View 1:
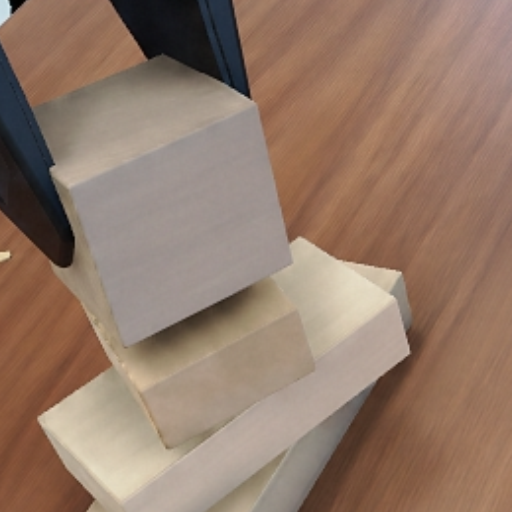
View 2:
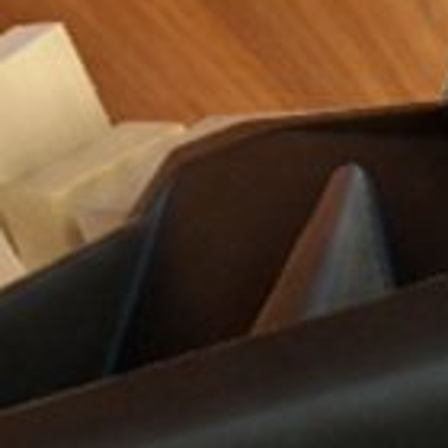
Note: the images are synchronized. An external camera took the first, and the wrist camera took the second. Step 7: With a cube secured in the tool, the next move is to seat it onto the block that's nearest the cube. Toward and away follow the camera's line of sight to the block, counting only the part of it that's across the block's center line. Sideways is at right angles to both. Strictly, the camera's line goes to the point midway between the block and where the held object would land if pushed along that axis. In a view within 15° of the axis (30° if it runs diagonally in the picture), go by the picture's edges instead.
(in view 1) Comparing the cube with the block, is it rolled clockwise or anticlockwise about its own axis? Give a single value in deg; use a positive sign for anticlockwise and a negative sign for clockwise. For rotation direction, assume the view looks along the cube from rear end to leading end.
+5
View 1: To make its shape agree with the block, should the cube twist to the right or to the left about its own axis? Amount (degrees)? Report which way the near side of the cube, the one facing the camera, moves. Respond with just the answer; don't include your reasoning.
Left, 5°
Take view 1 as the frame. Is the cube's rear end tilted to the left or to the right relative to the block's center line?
Right
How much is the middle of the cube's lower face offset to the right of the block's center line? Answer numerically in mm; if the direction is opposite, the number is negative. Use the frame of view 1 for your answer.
+0.1
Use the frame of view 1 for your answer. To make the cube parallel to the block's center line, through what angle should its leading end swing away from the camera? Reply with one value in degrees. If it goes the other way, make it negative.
+6
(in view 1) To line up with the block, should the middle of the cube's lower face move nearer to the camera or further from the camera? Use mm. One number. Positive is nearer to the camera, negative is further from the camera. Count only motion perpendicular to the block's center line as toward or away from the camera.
-0.4
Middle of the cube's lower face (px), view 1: [171, 270]
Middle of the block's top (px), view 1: [183, 300]
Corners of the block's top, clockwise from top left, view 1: [75, 294], [223, 219], [299, 306], [137, 392]
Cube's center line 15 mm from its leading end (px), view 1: [146, 189]
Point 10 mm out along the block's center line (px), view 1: [165, 254]
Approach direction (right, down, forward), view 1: [0.18, 0.68, 0.71]
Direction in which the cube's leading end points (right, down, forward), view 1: [0.16, 0.77, 0.62]
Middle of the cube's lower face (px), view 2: [179, 243]
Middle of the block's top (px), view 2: [147, 238]
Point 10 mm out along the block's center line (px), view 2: [192, 247]
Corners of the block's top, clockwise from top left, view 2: [49, 197], [186, 121], [224, 270], [106, 362]
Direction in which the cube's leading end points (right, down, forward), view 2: [-0.64, -0.08, 0.76]
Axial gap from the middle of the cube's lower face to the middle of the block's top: 6.9 mm
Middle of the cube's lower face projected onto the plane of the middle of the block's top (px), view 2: [149, 237]
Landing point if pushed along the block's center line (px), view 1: [184, 301]
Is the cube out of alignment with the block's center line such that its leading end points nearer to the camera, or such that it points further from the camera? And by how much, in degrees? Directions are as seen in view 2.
Further, 7°
